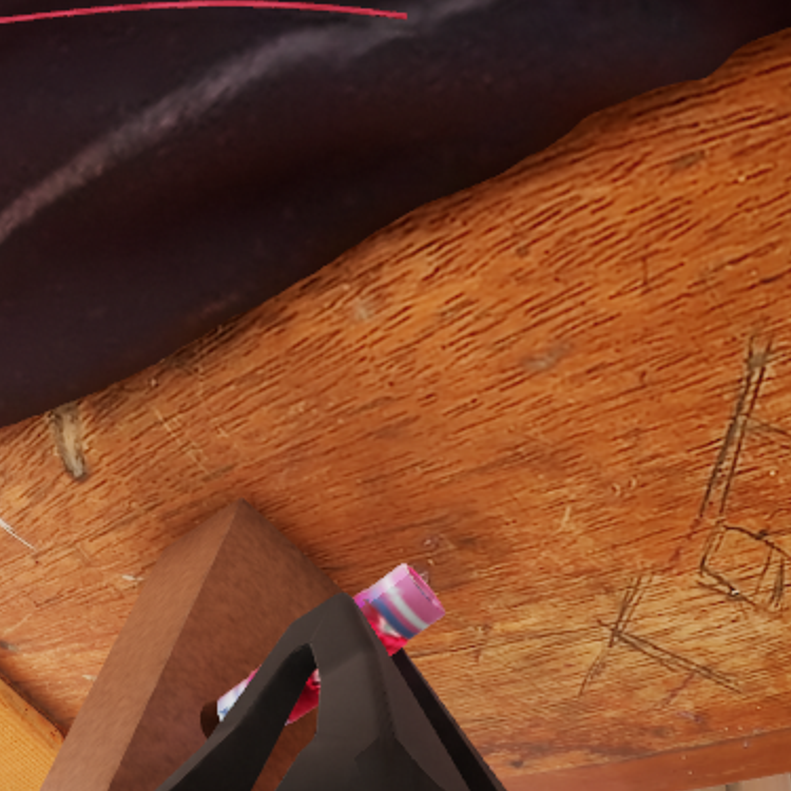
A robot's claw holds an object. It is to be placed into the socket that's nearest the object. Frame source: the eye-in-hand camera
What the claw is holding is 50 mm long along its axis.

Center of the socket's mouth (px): (227, 728)
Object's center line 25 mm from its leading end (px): (326, 659)
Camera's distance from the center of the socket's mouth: 17.4 cm
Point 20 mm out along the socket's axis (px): (291, 705)
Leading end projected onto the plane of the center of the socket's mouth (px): (224, 726)
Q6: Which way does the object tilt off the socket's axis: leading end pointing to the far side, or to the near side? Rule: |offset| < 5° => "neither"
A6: Near side
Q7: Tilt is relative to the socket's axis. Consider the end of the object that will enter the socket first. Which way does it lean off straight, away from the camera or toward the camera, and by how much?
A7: Toward the camera, 16°
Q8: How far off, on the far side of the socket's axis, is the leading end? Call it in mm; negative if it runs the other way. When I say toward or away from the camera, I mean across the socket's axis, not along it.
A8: -0.6
